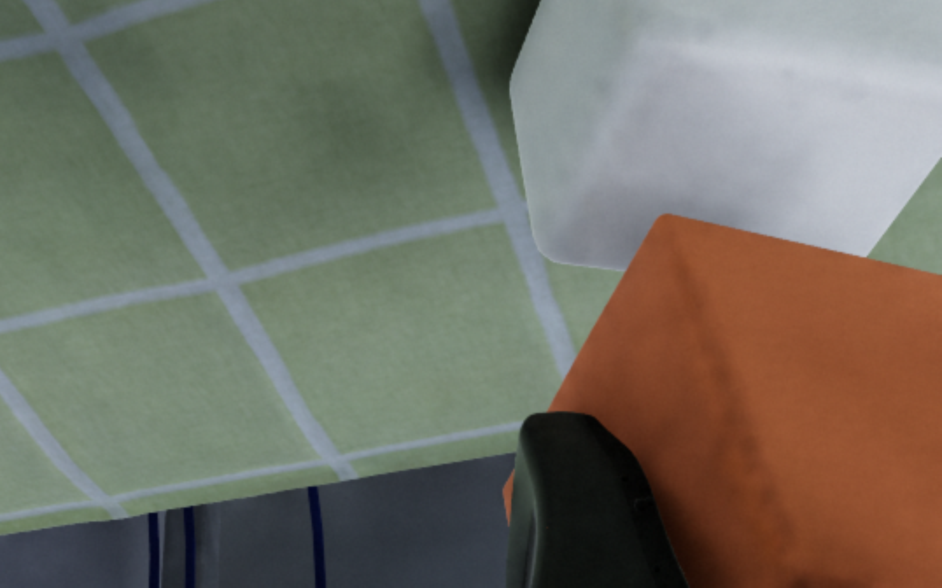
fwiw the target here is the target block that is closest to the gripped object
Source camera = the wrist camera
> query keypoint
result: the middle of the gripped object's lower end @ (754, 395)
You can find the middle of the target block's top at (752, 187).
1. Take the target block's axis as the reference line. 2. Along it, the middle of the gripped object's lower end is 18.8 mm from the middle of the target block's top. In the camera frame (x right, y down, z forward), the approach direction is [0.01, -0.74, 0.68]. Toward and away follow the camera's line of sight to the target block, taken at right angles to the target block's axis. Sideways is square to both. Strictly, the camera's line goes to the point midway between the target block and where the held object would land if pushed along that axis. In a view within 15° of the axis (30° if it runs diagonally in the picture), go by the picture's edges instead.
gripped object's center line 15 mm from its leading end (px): (806, 531)
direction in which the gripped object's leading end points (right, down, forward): [-0.01, -0.61, 0.80]
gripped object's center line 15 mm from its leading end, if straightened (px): (794, 550)
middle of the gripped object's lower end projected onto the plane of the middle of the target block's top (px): (712, 232)
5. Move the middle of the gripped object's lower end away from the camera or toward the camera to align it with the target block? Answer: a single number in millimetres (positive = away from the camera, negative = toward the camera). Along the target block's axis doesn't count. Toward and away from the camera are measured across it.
-5.3
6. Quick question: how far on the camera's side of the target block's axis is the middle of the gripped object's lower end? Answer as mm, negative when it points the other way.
-5.3
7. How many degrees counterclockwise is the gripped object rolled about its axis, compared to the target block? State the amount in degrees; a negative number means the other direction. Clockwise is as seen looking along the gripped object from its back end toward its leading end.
-6
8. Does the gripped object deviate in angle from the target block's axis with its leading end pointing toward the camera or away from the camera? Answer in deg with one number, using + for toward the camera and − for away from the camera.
-9
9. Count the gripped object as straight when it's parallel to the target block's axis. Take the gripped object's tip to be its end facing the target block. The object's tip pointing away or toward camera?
away
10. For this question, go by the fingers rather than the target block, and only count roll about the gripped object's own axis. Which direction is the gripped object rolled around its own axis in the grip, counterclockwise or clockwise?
clockwise
